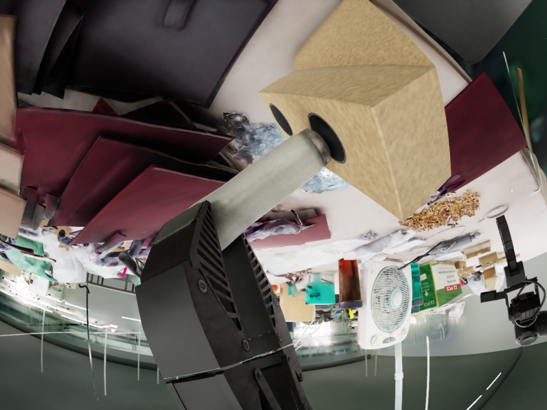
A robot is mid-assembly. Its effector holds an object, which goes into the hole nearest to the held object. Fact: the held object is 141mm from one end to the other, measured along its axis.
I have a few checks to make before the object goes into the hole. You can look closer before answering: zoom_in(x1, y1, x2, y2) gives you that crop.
zoom_in(170, 30, 390, 250)
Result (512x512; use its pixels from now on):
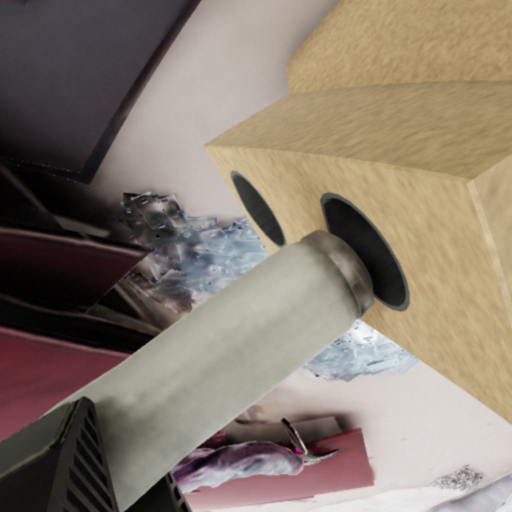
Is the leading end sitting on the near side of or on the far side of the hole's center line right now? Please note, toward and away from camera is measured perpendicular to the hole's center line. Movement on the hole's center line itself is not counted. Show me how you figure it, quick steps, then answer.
Leading end at (351, 263), hole at (363, 253)
Gap along the axis ≈ 1.0 mm
Pushed straight in, it lands at (354, 261)
Its miss has a component of 12.0 px to the far side
Scale that way ≈ 1.34 px/mm
Offset = 12.0 / 1.34 = 9.0 mm
Answer: far side
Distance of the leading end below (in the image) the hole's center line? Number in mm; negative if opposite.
0.4
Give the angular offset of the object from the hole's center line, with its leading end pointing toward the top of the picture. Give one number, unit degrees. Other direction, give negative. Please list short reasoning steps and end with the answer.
Leading end at (351, 263)
50 mm back along its center line: (182, 387)
If it were straight, that would be at (180, 384)
The difference has a component of 3.3 px toward the bottom of the picture
At about 4.28 px/mm, that's 3.3 / 4.28 = 0.8 mm
Its rear end leans asin(0.8 / 50) = 1° that way, so its leading end points toward the top of the picture
Answer: 1
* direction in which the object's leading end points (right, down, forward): [0.80, -0.60, -0.01]
